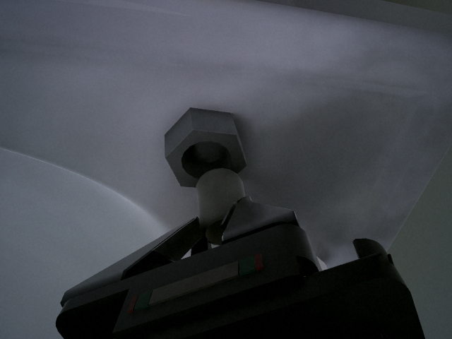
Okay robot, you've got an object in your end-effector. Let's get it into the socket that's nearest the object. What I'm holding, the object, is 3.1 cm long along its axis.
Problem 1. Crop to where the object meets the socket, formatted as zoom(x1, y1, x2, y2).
zoom(170, 110, 310, 250)
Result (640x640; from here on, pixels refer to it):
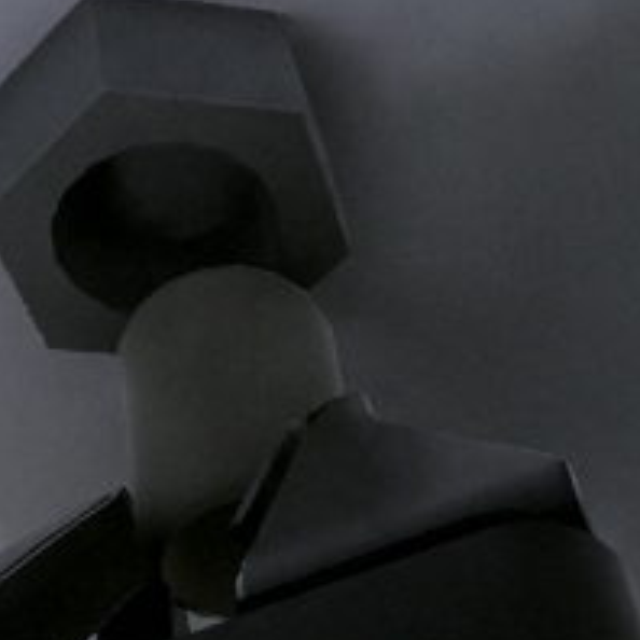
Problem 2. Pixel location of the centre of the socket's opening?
(169, 236)
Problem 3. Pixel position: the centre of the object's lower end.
(227, 340)
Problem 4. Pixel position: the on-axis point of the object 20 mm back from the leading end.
(250, 472)
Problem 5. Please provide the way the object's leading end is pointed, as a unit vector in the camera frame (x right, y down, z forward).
[-0.13, -0.65, 0.74]
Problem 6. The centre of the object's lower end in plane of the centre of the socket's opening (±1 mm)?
No
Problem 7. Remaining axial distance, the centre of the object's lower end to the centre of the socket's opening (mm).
2.9 mm
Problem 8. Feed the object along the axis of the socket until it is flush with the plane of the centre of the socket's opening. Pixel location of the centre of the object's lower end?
(224, 322)
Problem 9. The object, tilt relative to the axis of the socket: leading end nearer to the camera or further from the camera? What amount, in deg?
Nearer, 1°
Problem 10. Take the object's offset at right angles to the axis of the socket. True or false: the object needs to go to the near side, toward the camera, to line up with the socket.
True
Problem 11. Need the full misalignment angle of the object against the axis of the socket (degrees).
1°
